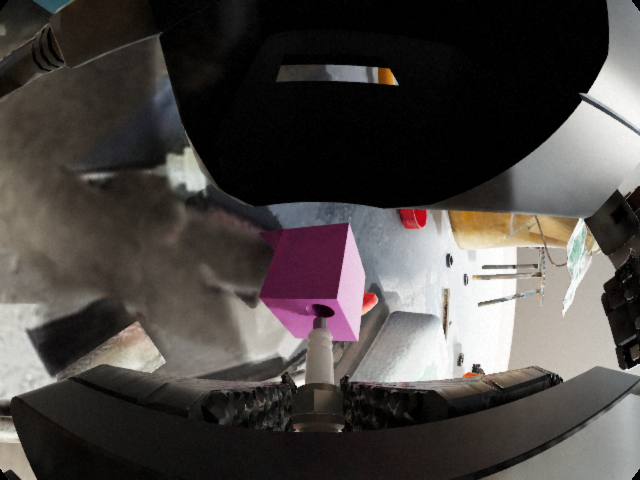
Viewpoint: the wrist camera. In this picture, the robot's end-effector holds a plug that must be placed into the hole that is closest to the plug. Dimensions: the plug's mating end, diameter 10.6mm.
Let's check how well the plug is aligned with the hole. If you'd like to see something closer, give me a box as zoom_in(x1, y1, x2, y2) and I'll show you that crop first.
zoom_in(270, 280, 380, 390)
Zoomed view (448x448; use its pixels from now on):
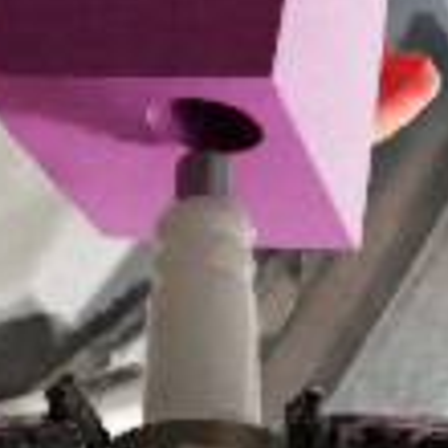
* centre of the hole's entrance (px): (205, 127)
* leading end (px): (203, 161)
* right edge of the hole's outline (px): (263, 138)
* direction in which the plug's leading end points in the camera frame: [0.01, -0.64, 0.77]
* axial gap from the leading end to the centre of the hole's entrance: 2 mm
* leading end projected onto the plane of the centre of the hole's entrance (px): (206, 146)
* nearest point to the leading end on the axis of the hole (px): (202, 143)
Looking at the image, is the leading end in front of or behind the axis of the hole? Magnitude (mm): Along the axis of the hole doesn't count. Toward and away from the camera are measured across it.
4 mm behind
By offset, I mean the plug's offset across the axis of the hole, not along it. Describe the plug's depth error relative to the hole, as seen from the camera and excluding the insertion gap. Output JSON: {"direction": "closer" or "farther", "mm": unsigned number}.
{"direction": "farther", "mm": 4}
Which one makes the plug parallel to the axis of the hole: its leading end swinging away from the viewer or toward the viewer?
toward
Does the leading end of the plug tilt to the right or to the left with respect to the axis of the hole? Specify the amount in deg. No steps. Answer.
9° left
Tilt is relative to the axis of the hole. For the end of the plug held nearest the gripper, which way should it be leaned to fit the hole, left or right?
left
